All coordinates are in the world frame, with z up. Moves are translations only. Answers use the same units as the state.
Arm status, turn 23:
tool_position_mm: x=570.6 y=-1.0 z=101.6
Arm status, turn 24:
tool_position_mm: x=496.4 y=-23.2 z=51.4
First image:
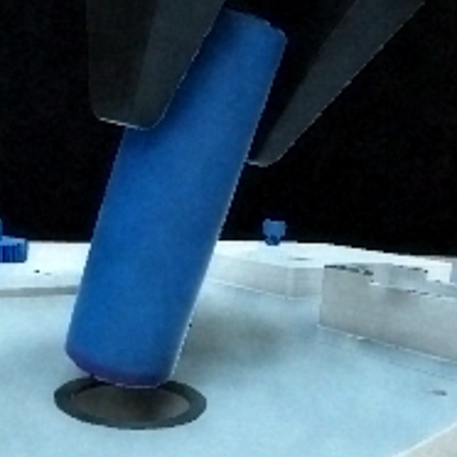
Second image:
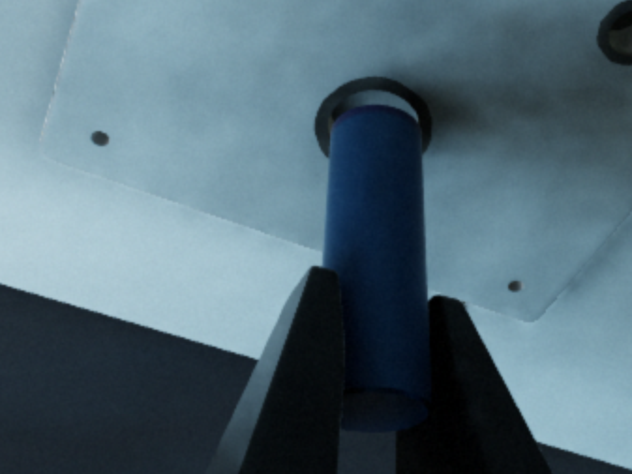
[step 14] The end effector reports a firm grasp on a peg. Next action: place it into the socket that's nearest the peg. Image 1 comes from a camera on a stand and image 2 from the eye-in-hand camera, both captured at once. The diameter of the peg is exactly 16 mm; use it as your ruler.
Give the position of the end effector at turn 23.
x=570.6 y=-1.0 z=101.6
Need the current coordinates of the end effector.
x=496.4 y=-23.2 z=51.4
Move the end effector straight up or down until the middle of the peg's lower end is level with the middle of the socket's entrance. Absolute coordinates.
x=496.4 y=-23.2 z=46.3
